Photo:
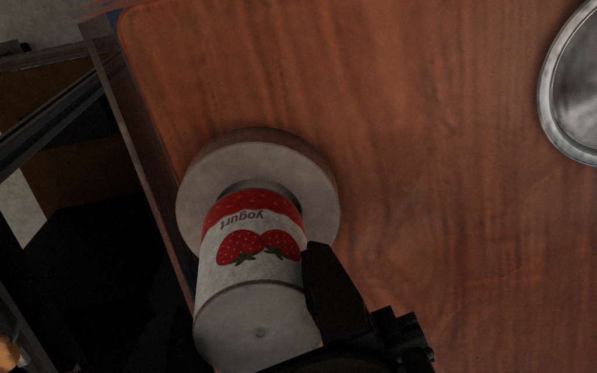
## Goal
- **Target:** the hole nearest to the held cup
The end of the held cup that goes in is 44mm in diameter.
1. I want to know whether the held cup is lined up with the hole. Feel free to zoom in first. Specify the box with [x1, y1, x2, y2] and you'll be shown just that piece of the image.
[120, 63, 430, 373]
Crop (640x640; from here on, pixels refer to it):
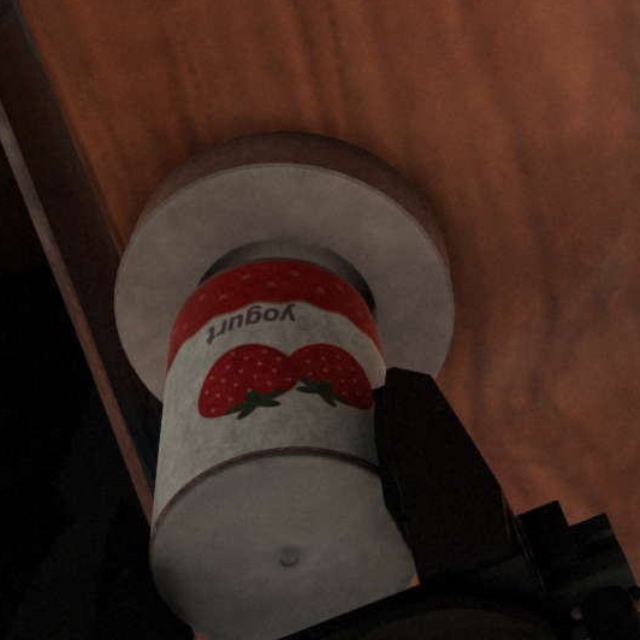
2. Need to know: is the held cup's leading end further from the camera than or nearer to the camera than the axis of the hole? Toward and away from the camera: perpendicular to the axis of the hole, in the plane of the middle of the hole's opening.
nearer
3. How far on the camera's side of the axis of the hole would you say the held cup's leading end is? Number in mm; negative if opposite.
12.3
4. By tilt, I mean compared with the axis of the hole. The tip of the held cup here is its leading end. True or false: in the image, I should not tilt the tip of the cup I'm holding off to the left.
True
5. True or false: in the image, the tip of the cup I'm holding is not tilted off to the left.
False
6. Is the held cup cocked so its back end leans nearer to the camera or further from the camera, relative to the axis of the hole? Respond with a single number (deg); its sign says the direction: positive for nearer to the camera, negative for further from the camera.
-1
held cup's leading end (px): x=274, y=343
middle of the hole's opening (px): x=284, y=319
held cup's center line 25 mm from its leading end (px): x=279, y=419
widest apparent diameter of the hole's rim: 186 px
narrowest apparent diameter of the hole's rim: 155 px
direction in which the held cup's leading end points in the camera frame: [-0.12, -0.51, 0.85]
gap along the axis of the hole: 28.6 mm
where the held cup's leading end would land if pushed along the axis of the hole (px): x=284, y=276
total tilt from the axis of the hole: 7 deg
